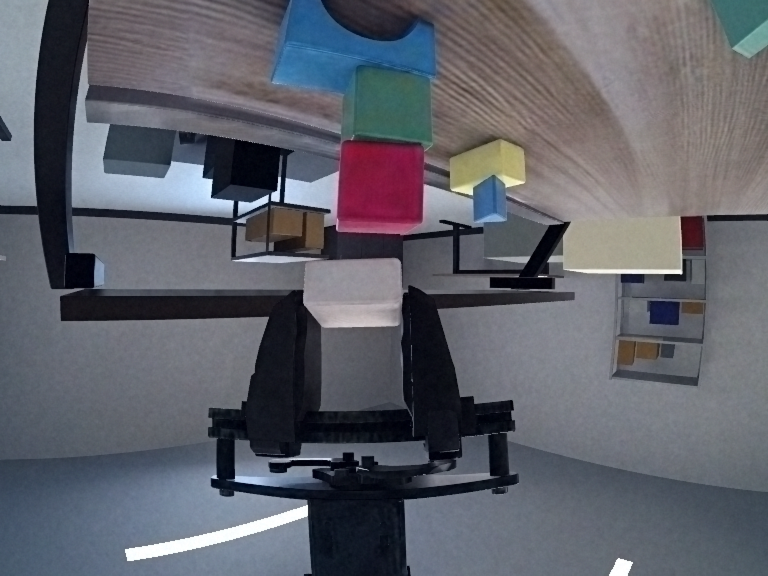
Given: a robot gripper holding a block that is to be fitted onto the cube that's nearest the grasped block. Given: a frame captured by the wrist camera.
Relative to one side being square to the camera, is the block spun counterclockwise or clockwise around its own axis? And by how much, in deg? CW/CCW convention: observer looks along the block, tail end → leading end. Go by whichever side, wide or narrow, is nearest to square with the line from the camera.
Counterclockwise, 6.3°
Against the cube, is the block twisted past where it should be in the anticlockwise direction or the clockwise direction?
anticlockwise
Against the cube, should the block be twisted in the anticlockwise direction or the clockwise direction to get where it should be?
clockwise
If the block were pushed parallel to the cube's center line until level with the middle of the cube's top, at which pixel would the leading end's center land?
x=357, y=224
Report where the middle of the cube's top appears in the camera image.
x=375, y=228
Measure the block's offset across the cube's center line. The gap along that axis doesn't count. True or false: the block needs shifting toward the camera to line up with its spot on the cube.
False
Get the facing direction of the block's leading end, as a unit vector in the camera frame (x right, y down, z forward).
[-0.02, -0.94, 0.34]
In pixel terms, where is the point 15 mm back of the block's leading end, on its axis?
x=356, y=316
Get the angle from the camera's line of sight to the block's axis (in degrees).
67.9°
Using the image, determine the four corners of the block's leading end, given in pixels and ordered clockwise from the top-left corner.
x=304, y=259, x=400, y=256, x=400, y=288, x=322, y=290
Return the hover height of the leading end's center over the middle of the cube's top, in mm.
18 mm
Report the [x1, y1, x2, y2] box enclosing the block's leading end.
[304, 256, 400, 290]
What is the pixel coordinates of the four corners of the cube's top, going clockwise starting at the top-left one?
x=336, y=220, x=424, y=223, x=406, y=235, x=335, y=232
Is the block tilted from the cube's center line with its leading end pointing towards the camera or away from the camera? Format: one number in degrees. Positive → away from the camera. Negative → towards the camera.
21.0
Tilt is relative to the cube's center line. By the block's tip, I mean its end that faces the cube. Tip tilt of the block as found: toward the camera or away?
As found, the tip is tilted 21.0° away from the camera.
